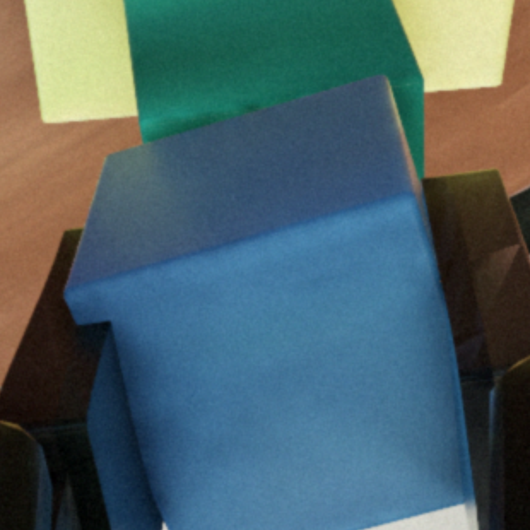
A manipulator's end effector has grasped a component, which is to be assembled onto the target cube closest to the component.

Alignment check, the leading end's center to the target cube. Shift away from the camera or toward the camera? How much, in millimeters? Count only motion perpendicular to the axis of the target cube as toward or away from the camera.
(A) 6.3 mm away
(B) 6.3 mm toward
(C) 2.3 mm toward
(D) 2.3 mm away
D
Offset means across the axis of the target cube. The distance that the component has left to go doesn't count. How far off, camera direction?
2.3 mm too close to the camera.
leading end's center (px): (290, 244)
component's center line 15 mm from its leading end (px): (290, 316)
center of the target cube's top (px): (294, 204)
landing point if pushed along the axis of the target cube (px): (277, 191)
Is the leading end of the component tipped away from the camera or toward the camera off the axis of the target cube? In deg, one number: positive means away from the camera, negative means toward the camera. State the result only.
19
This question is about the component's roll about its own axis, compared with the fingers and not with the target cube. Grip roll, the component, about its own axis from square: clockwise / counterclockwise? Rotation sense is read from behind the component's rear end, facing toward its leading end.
counterclockwise
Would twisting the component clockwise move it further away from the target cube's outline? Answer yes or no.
No
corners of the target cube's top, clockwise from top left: (136, 121), (426, 75), (428, 274), (176, 318)
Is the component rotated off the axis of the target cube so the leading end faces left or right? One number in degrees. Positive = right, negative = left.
5
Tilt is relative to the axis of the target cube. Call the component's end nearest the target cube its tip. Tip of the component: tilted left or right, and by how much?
Right by 5°
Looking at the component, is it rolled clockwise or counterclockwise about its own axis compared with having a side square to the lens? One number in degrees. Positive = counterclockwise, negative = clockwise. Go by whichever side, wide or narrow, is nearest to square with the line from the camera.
17
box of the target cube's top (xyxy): [136, 75, 428, 318]
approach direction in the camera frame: [-0.18, -0.67, 0.72]
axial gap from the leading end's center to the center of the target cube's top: 8.1 mm
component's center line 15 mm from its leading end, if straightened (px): (315, 353)
